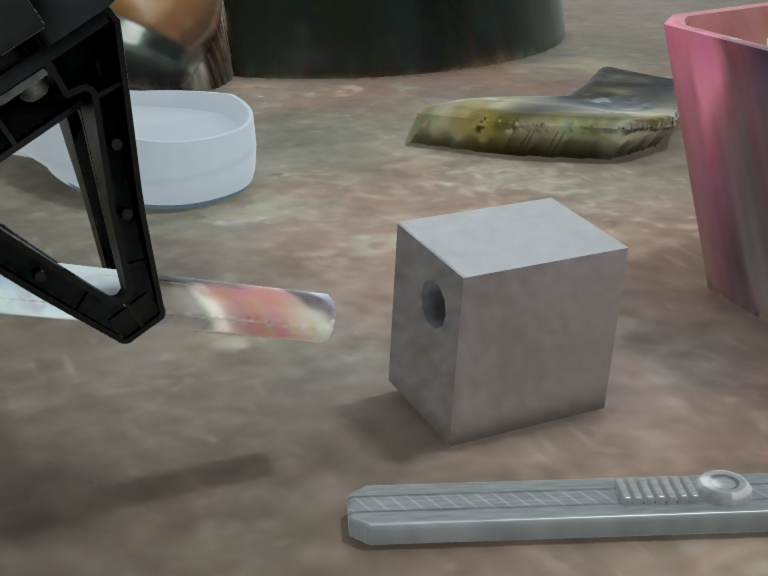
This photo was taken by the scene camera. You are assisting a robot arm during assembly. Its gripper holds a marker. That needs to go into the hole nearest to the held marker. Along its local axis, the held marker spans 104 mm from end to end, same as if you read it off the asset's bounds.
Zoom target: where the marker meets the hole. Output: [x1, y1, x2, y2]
[100, 80, 520, 500]
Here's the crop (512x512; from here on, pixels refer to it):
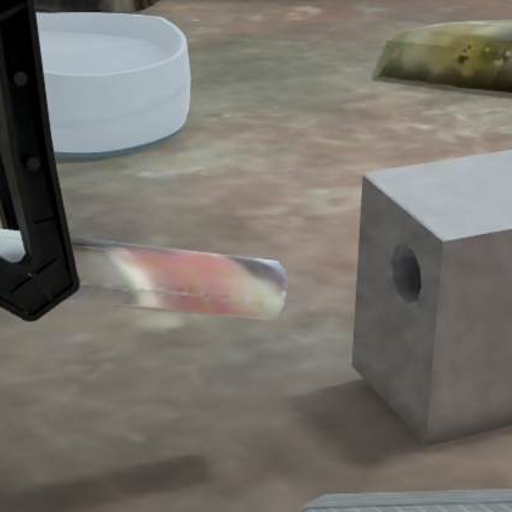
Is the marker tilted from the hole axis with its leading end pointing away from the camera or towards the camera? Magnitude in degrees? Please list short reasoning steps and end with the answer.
If it were straight, the marker would be seen about 68° from end-on
It's seen about 64° from end-on
Its rear end leans 68 - 64 = 4° towards the camera, so its leading end points away from the camera
Final answer: 4° away
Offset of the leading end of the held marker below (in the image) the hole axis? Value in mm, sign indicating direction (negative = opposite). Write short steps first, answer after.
Leading end at (273, 290), hole at (406, 273)
Gap along the axis ≈ 34.7 mm
Pushed straight in, it lands at (404, 265)
Its miss has a component of 7.6 px up in the image
Scale that way ≈ 4.15 px/mm
Offset = 7.6 / 4.15 = 1.8 mm
Final answer: -1.8
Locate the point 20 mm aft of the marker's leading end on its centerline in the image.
(193, 282)
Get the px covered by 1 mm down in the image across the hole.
4.1
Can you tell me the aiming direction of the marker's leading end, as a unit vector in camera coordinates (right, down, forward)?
[0.87, 0.10, 0.47]
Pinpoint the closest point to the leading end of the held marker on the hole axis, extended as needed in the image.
(274, 298)
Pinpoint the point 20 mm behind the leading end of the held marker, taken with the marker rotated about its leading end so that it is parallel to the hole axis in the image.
(192, 306)
